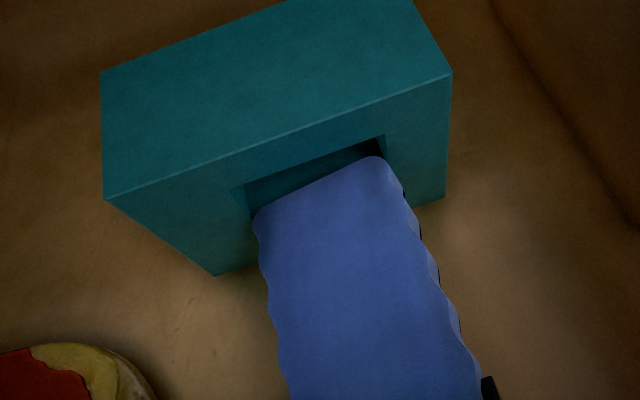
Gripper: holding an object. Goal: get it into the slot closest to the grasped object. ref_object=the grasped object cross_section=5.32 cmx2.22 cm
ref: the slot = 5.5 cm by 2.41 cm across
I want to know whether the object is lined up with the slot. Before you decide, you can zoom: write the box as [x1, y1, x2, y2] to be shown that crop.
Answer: [90, 40, 450, 400]
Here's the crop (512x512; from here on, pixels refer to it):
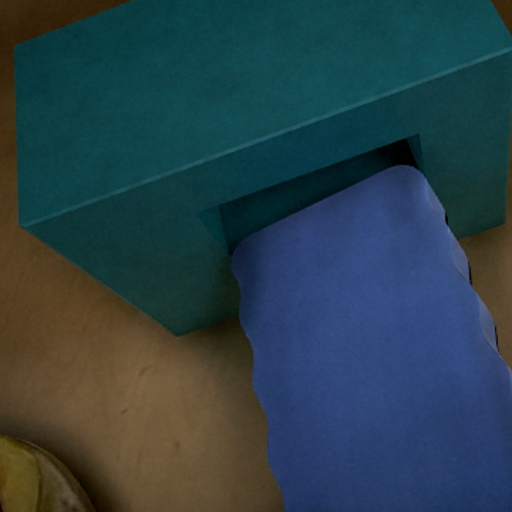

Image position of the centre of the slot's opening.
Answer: (317,199)

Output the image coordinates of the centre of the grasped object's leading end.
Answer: (333,219)

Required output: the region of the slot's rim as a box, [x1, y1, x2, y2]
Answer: [193, 133, 427, 256]

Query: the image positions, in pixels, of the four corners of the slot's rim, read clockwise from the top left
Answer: (193,213), (419,133), (427,186), (229,256)

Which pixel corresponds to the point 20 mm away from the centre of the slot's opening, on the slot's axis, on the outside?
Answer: (338,269)

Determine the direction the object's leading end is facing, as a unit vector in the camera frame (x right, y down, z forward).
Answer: [-0.25, -0.82, 0.51]

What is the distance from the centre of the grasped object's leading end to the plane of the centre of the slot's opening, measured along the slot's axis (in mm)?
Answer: 1.8 mm

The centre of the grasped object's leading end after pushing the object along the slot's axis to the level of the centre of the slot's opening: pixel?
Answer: (331,213)

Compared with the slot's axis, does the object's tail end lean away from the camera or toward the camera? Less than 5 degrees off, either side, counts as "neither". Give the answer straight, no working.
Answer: neither

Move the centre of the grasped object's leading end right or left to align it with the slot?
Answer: Left

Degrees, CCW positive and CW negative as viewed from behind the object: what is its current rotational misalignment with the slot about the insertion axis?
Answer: 11.5°

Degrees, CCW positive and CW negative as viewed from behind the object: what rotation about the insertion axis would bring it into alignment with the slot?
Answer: -11.5°

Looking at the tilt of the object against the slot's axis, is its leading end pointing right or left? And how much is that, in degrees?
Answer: Right, 0.4 degrees

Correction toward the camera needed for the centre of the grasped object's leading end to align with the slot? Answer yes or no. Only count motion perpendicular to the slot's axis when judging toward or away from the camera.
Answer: Yes

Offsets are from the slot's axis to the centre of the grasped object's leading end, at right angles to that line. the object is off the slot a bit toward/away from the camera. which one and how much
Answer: away, 8.3 mm
